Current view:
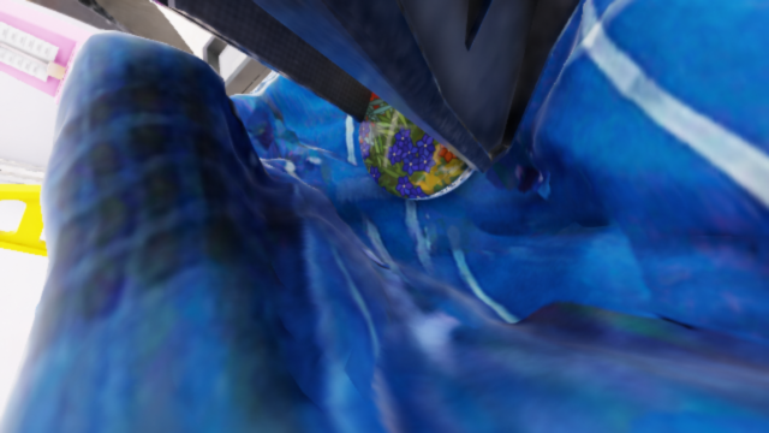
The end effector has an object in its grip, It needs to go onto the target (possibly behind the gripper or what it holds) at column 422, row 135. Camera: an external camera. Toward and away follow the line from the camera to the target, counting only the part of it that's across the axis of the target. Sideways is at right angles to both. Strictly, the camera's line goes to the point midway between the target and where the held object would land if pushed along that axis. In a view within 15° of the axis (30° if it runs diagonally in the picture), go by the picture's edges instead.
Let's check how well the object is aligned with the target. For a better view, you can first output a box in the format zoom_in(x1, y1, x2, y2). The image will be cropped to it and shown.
zoom_in(320, 0, 610, 290)
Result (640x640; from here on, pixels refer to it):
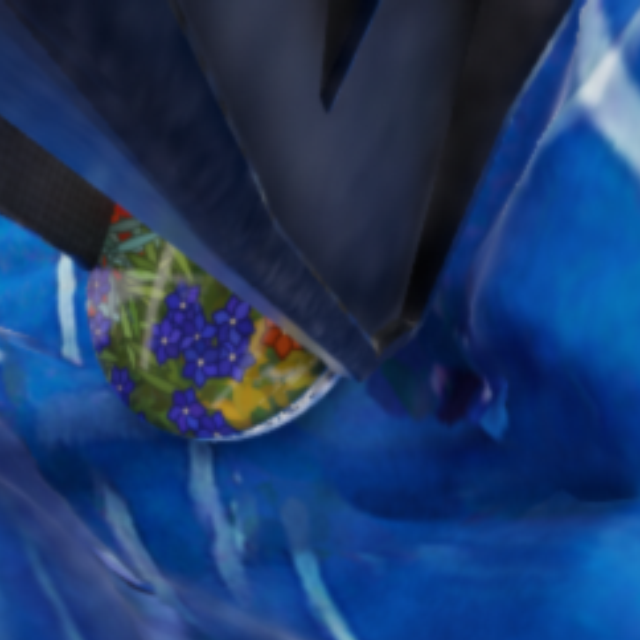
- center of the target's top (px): [226, 298]
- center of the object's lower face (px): [211, 278]
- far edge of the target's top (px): [153, 221]
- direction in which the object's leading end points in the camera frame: [0.63, -0.04, 0.77]
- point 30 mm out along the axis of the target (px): [109, 175]
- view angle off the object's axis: 35.9°
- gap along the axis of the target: 6 mm
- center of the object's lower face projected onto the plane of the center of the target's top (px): [230, 299]
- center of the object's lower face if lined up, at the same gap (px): [206, 278]

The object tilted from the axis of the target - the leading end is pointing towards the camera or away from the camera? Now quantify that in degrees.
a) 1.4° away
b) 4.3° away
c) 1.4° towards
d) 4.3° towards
b

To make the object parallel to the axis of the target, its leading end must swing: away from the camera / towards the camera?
towards

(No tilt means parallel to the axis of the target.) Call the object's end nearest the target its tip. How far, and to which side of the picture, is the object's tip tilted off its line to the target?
13.6° to the right

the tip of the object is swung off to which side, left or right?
right
